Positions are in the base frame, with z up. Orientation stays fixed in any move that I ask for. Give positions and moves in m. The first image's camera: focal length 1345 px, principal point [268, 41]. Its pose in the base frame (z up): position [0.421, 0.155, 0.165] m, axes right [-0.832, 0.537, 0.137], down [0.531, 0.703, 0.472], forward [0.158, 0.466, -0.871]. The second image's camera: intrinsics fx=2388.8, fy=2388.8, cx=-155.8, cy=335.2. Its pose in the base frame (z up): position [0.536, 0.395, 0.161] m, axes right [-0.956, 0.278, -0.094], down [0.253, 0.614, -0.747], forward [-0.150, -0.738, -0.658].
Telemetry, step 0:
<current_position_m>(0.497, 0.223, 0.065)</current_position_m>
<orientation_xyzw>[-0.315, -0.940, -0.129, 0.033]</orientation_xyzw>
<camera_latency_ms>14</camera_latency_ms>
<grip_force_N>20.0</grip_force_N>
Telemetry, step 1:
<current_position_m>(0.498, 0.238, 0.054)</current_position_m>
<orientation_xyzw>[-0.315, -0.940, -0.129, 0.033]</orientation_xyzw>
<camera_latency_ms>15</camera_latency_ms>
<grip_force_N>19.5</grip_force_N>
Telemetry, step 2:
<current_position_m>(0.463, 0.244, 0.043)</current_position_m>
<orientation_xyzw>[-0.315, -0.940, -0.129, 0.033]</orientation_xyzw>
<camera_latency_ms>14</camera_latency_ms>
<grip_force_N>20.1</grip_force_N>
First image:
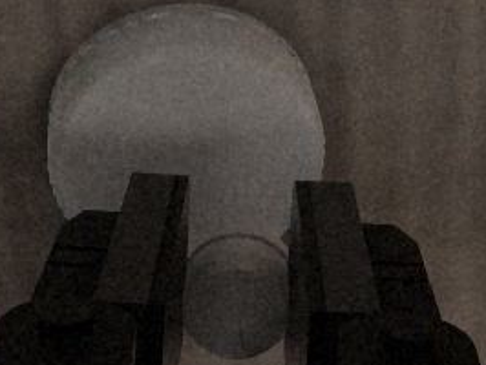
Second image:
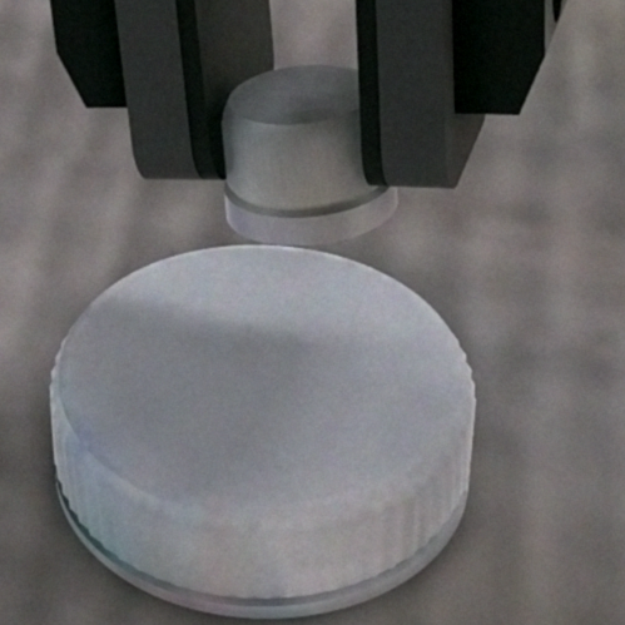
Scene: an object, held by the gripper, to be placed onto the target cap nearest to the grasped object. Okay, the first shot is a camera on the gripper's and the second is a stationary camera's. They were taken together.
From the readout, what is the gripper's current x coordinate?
0.463
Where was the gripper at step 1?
(0.498, 0.238, 0.054)
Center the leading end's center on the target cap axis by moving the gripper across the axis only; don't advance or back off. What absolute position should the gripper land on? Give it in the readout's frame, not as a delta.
(0.465, 0.240, 0.043)
